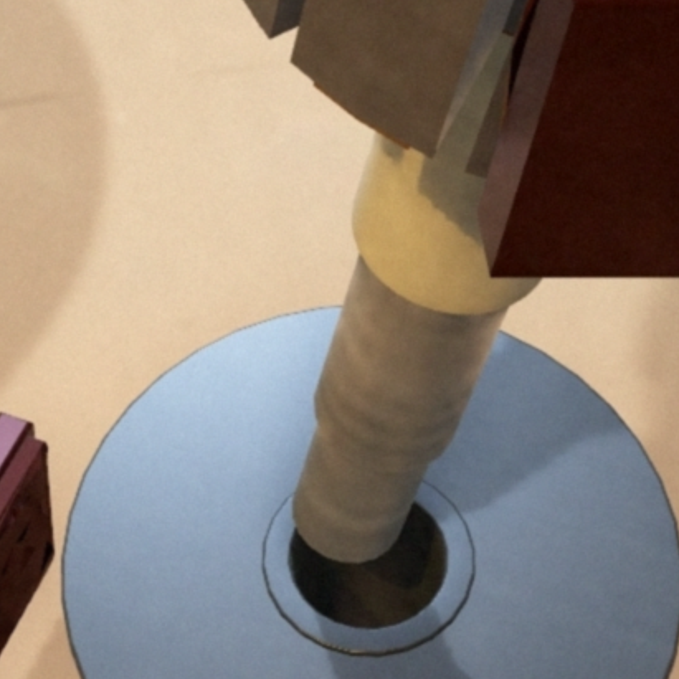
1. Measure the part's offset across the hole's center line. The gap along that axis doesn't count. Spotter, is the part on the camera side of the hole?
No
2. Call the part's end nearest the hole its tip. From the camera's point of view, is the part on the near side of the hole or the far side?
The far side.
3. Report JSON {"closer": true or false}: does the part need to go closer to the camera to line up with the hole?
{"closer": true}
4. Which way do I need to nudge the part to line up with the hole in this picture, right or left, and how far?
Right, 2.0 mm
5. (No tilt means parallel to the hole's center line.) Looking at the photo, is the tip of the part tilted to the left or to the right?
To the left.
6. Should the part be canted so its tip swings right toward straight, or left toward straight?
Right
